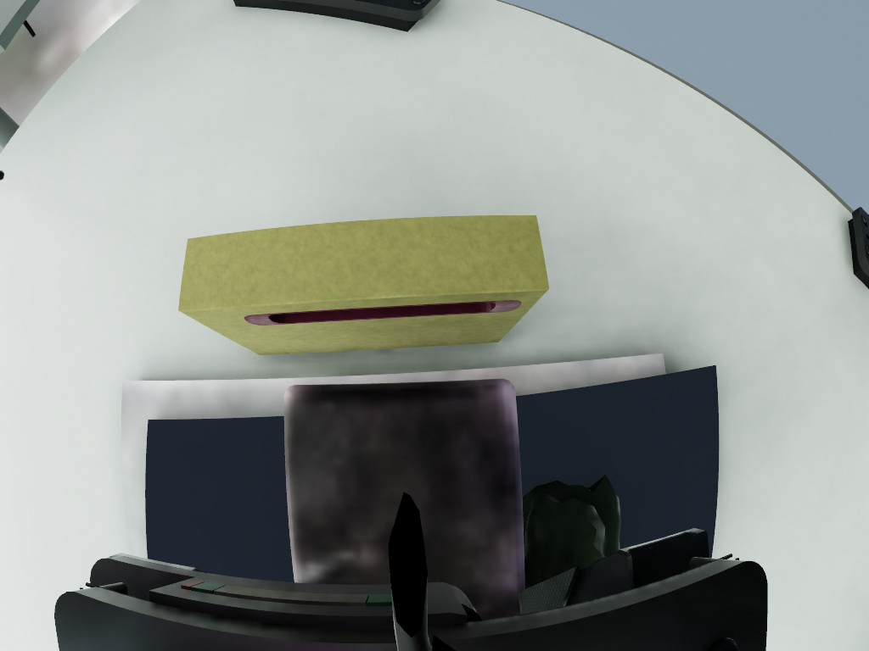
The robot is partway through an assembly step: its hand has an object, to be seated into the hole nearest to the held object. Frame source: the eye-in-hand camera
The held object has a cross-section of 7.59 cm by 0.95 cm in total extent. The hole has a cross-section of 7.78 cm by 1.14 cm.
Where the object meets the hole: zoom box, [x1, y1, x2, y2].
[130, 130, 610, 610]
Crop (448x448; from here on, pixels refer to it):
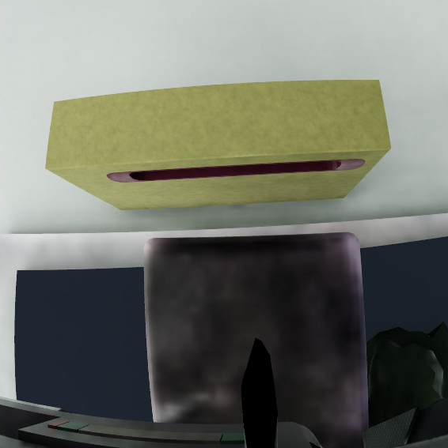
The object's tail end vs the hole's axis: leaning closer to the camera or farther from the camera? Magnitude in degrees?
0 deg
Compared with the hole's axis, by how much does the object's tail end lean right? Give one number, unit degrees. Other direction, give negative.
-1
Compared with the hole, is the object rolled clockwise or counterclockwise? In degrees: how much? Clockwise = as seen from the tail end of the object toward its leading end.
clockwise, 2 deg
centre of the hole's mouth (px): (233, 170)
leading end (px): (250, 235)
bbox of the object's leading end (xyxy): [144, 229, 357, 239]
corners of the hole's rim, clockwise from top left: (125, 172), (343, 160), (337, 169), (135, 180)
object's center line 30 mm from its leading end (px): (254, 322)
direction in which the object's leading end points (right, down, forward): [-0.05, -0.97, 0.25]
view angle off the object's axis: 83 deg
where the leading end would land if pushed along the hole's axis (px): (247, 170)
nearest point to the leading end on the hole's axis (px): (236, 236)
